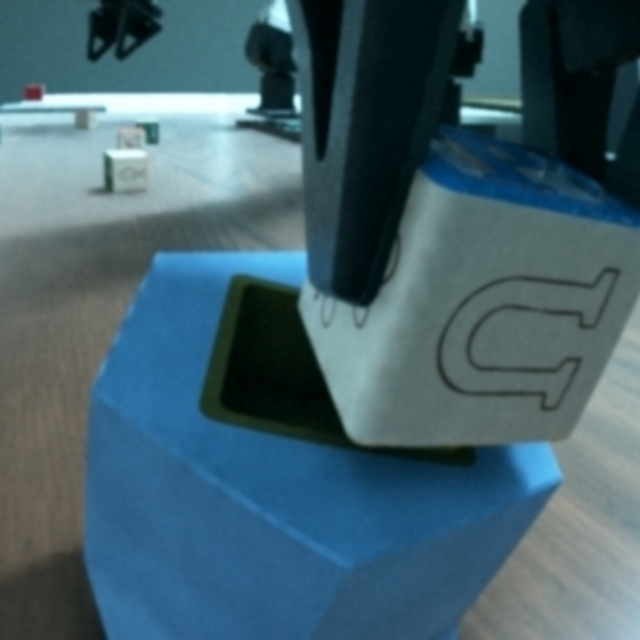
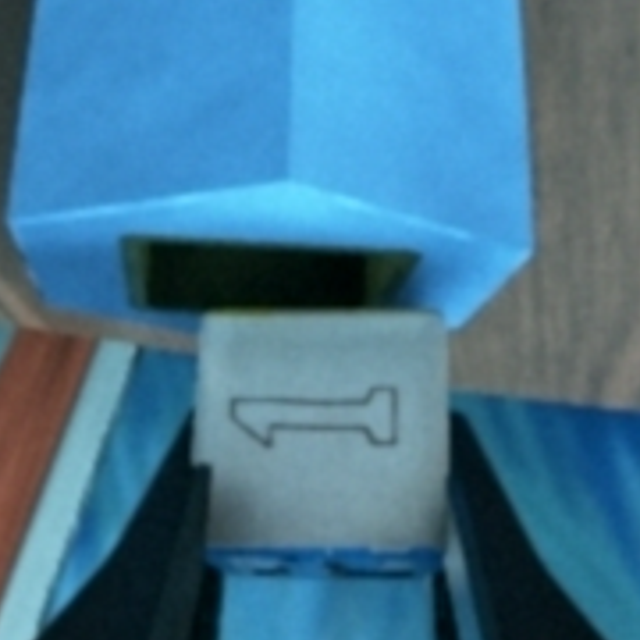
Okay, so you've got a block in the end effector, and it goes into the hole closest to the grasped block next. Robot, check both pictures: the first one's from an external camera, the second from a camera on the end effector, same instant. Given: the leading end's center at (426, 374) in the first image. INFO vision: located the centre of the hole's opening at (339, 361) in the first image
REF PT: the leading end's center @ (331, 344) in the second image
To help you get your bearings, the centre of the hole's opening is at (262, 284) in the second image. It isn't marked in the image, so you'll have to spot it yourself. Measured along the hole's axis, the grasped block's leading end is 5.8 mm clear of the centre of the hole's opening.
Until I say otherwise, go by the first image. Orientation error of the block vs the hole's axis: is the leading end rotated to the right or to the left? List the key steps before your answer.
Leading end at (426, 374)
30 mm back along its center line: (504, 163)
If it were straight, that would be at (512, 170)
The difference has a component of 7.9 px to the left
At about 8.5 px/mm, that's 7.9 / 8.5 = 0.9 mm
Its back end leans asin(0.9 / 30) = 2° that way, so its leading end points to the right
Answer: right
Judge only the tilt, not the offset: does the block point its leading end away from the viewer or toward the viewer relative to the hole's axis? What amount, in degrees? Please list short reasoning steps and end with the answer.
If it were straight, the block would be seen about 57° from end-on
It's seen about 60° from end-on
Its back end leans 60 - 57 = 3° away from the viewer, so its leading end points toward the viewer
Answer: 3° toward
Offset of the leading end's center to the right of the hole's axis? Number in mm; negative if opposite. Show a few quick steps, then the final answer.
Leading end at (426, 374), hole at (339, 361)
Gap along the axis ≈ 5.8 mm
Pushed straight in, it lands at (412, 406)
Its miss has a component of 84.0 px to the right
Scale that way ≈ 7.15 px/mm
Offset = 84.0 / 7.15 = 11.7 mm
Answer: 11.7
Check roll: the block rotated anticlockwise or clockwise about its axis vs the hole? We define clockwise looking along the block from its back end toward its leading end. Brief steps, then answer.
Across its leading end, its midline runs from (316, 366) to (519, 378)
Matched to the hole, that would run from (314, 352) to (527, 391)
So it's rolled about 12° anticlockwise
Answer: anticlockwise
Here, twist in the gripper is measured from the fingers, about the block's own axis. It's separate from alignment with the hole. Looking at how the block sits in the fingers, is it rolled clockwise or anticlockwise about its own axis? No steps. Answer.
anticlockwise
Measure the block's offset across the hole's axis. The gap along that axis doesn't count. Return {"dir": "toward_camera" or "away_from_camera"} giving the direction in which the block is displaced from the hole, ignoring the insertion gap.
{"dir": "toward_camera"}
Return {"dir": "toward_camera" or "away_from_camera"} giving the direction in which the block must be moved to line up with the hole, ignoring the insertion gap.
{"dir": "away_from_camera"}
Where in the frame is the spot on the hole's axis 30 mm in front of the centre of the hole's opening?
(406, 171)
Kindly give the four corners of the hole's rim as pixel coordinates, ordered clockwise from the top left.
(244, 281), (427, 324), (459, 454), (217, 408)
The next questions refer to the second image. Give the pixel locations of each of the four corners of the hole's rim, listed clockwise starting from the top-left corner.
(138, 239), (404, 255), (362, 319), (145, 307)
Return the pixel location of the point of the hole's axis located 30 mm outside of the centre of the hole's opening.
(253, 516)
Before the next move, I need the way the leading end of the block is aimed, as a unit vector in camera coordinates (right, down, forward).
[0.04, -0.90, 0.43]
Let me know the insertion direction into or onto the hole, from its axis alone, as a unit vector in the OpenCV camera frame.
[0.03, -0.93, 0.37]
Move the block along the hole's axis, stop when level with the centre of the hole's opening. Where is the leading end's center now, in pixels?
(332, 302)
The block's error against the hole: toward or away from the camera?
Away
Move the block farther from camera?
No
